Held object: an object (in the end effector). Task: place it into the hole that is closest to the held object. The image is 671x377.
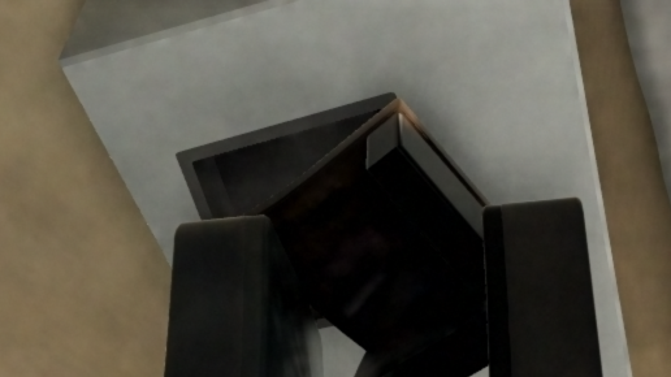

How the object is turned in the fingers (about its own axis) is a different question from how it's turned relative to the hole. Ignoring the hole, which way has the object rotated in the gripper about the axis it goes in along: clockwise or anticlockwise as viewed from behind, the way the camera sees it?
anticlockwise
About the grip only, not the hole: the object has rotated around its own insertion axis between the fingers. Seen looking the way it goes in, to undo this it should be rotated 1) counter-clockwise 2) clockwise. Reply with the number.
2
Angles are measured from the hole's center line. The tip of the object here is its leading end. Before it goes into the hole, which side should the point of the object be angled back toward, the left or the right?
It should be angled back toward the left.
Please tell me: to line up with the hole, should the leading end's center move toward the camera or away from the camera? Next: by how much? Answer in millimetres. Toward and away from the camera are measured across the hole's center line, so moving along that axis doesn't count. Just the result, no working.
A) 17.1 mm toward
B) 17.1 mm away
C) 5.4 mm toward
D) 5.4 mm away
D
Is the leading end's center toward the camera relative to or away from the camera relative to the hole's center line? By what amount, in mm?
5.4 mm toward
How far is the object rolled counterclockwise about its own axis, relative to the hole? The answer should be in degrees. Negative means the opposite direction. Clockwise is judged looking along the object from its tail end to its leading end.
22.9
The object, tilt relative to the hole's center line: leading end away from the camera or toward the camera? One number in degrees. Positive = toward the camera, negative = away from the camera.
-5.7
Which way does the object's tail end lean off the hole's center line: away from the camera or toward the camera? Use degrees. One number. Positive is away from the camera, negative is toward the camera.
-5.7
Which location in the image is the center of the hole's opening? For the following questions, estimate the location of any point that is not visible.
(320, 229)
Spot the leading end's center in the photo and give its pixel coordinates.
(393, 244)
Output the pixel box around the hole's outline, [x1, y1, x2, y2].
[182, 108, 445, 330]
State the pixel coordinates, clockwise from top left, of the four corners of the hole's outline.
(182, 160), (386, 108), (445, 292), (266, 330)
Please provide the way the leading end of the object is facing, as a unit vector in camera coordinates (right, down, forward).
[0.05, -0.55, 0.83]
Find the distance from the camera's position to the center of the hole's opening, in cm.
9.1 cm
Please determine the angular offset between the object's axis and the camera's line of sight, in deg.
34.1
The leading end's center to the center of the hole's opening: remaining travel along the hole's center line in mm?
8.6 mm
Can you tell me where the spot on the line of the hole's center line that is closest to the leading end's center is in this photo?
(317, 291)
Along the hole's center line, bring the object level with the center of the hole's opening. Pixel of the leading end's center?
(390, 182)
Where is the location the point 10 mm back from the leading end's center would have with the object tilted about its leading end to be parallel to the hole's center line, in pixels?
(398, 329)
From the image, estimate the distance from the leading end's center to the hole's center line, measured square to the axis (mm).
8.4
